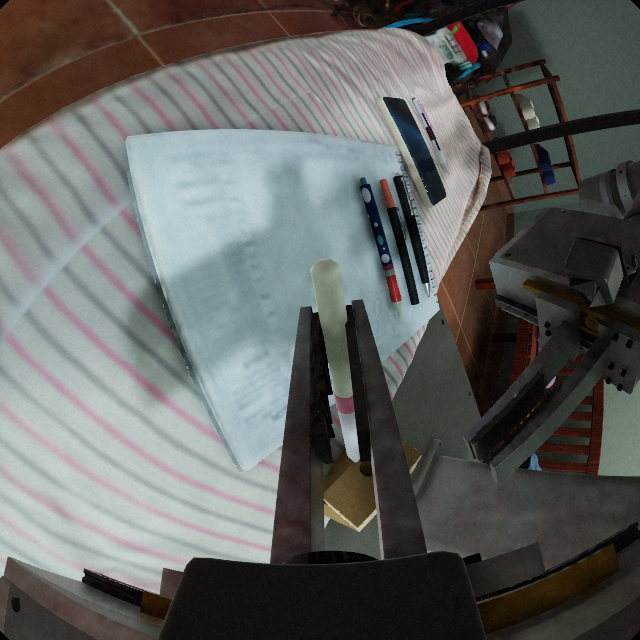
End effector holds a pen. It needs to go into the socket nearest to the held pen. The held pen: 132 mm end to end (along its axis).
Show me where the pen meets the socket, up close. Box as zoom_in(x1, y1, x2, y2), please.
zoom_in(300, 400, 400, 500)
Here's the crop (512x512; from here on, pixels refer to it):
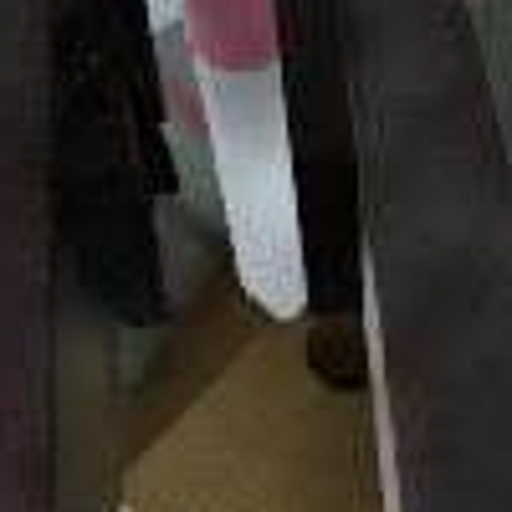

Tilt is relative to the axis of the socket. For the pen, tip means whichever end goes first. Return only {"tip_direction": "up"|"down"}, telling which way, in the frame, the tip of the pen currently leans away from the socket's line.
{"tip_direction": "down"}

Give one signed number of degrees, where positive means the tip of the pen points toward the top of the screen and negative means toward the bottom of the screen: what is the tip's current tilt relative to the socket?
-7

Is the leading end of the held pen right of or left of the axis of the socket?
left

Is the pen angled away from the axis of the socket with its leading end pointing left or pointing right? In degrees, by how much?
right, 1 degree

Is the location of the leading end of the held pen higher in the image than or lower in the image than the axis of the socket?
higher
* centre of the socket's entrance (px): x=351, y=349
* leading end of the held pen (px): x=286, y=307
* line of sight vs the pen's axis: 23 degrees
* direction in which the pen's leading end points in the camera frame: [0.15, 0.75, 0.65]

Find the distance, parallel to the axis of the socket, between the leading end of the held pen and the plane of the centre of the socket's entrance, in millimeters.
Can't tell exactly when looking along the axis: roughly 2 to 23 mm. A side view would settle it.
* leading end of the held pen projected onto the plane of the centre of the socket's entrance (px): x=289, y=336
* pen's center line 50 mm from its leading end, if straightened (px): x=267, y=153
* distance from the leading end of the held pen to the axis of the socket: 7.9 mm
